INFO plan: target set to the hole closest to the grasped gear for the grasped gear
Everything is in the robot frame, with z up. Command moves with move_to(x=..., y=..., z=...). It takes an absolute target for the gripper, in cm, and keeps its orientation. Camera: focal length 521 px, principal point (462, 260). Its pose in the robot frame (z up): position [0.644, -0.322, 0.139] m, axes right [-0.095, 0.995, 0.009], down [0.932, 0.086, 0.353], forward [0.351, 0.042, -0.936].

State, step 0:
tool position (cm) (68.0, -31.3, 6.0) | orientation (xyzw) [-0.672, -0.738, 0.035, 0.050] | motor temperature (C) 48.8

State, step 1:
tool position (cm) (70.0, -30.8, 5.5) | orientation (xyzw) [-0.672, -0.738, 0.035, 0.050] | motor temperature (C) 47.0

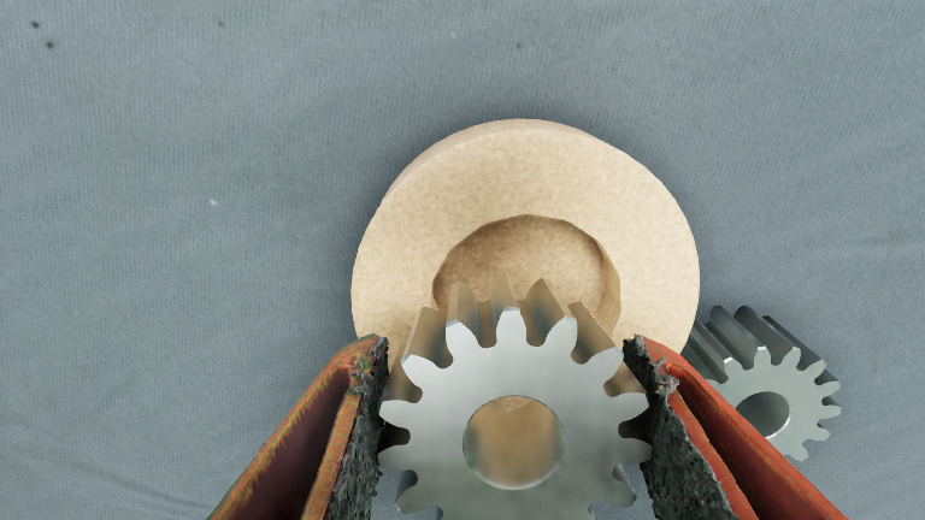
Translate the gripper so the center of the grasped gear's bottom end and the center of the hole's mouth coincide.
move_to(x=69.8, y=-30.1, z=2.7)
